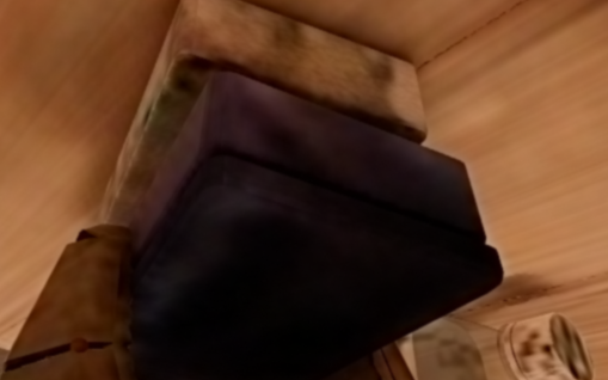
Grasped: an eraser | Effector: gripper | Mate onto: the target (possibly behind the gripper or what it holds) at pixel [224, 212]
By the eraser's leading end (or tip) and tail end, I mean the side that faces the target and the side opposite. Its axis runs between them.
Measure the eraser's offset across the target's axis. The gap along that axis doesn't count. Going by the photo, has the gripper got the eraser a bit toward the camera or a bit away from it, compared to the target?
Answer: A bit away from the camera, 4.7 mm.
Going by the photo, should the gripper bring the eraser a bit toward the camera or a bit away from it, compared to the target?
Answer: A bit toward the camera, 4.7 mm.
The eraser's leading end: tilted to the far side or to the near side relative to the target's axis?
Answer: far side
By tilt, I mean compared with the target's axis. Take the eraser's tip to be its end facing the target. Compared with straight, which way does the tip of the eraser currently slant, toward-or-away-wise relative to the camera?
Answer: Away from the camera
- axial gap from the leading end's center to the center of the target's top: 12.6 mm
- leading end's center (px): (223, 258)
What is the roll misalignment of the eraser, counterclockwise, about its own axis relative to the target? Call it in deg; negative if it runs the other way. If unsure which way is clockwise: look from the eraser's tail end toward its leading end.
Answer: -2
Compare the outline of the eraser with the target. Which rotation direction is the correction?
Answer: Counterclockwise
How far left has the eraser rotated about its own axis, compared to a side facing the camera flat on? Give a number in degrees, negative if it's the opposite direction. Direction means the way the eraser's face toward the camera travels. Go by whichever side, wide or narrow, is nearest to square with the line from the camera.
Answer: -22
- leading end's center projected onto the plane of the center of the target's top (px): (226, 221)
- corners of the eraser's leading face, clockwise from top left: (217, 60), (470, 159), (226, 353), (78, 317)
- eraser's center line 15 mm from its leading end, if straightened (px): (220, 308)
